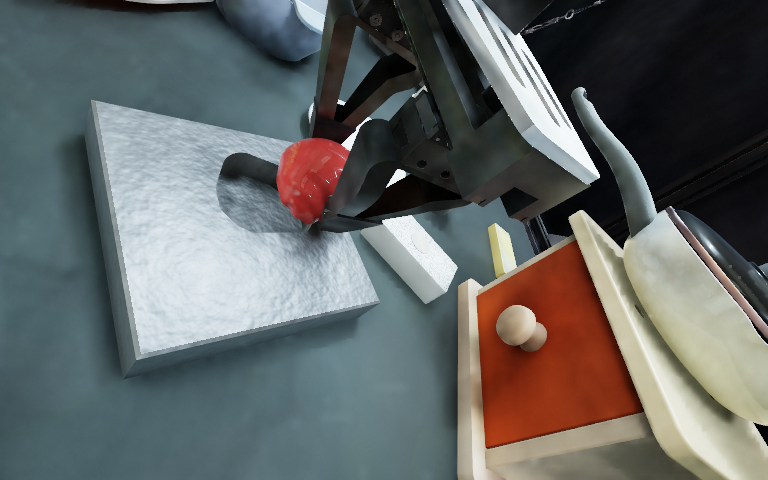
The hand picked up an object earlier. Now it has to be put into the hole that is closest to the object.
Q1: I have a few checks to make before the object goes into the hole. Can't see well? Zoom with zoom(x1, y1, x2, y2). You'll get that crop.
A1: zoom(140, 70, 430, 360)
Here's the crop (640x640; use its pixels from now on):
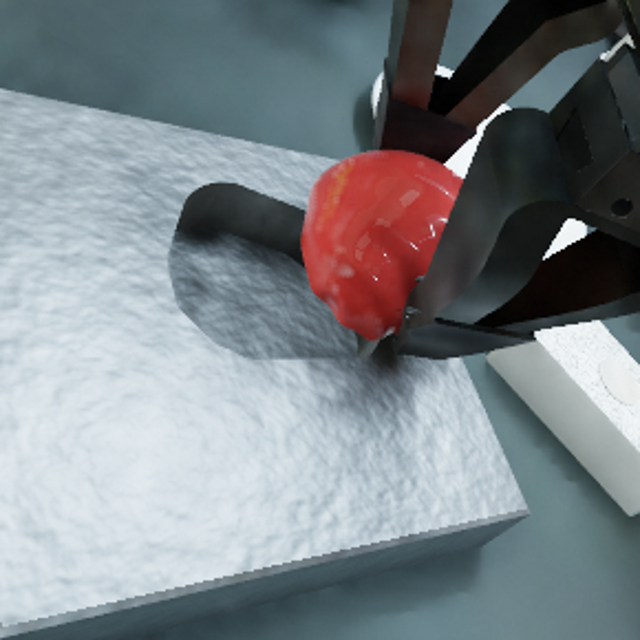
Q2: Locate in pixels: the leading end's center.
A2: x=389, y=267
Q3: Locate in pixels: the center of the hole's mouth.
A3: x=283, y=277
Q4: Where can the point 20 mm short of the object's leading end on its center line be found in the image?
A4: x=438, y=223
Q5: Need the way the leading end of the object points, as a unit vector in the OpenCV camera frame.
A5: [-0.70, 0.45, 0.56]
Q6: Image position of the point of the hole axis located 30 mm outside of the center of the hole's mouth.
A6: x=345, y=193
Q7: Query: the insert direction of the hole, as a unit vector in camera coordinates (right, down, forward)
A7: [-0.63, 0.52, 0.58]
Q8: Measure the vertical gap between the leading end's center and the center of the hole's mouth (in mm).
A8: 8 mm
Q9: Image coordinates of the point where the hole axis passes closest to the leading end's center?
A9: x=299, y=255
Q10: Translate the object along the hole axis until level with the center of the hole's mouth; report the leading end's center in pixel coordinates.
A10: x=372, y=287
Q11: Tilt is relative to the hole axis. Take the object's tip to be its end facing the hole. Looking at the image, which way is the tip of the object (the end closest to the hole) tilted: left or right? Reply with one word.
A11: left
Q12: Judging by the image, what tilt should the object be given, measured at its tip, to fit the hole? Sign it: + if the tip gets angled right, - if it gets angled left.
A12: 6°
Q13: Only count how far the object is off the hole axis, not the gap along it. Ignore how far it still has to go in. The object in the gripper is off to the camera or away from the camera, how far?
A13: Away from the camera, 17 mm.
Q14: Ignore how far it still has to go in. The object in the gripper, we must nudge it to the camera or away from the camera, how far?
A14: To the camera, 17 mm.
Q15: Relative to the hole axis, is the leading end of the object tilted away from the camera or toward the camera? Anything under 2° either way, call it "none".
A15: none
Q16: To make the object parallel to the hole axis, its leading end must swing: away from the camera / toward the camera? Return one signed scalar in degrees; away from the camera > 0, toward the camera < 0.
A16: -1
